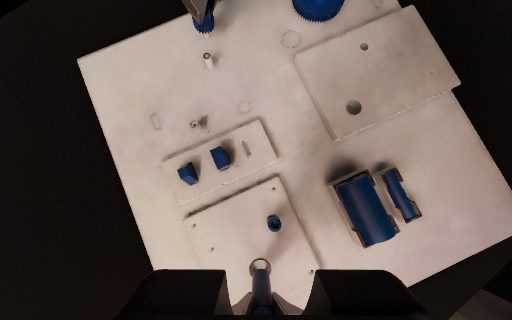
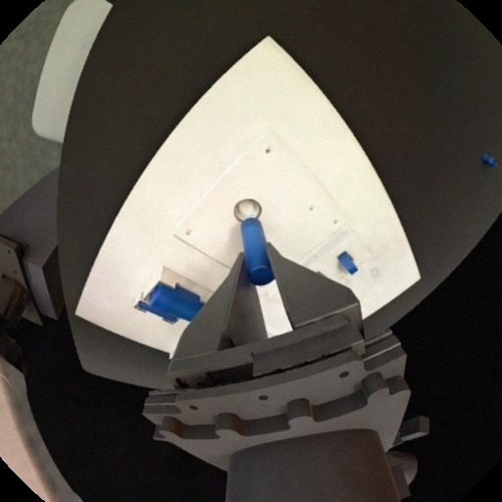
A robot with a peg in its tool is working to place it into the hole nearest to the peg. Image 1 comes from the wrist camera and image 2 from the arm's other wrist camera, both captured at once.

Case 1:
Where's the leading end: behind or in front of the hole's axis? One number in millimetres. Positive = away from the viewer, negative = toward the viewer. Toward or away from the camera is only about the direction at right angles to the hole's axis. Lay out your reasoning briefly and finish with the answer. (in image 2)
Image 2: leading end at (251, 226), hole at (247, 211)
Image 1: leading end at (260, 277), hole at (260, 269)
Let g be the gap along the axis, d the offset away from image 2's camera, and s the offset to the right in image 2
s ≈ 0.4 mm
In image 2 it looks 11.3 mm out along the axis: 0.52 g + 0.86 d = 11.3
In image 1 it looks 6.1 mm out along the axis: 0.41 g - 0.88 d - 0.22 s = 6.1
Solving: g = 18.8 mm, d = 1.7 mm
So: 1.7
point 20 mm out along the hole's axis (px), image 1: (260, 280)
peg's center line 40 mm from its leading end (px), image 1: (262, 308)
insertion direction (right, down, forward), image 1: [0.00, 0.11, 0.99]
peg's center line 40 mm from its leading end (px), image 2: (259, 265)
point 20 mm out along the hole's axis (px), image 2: (250, 225)
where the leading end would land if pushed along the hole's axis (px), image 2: (248, 213)
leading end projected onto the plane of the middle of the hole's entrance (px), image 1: (260, 267)
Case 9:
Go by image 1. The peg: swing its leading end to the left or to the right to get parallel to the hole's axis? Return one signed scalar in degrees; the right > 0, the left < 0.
0
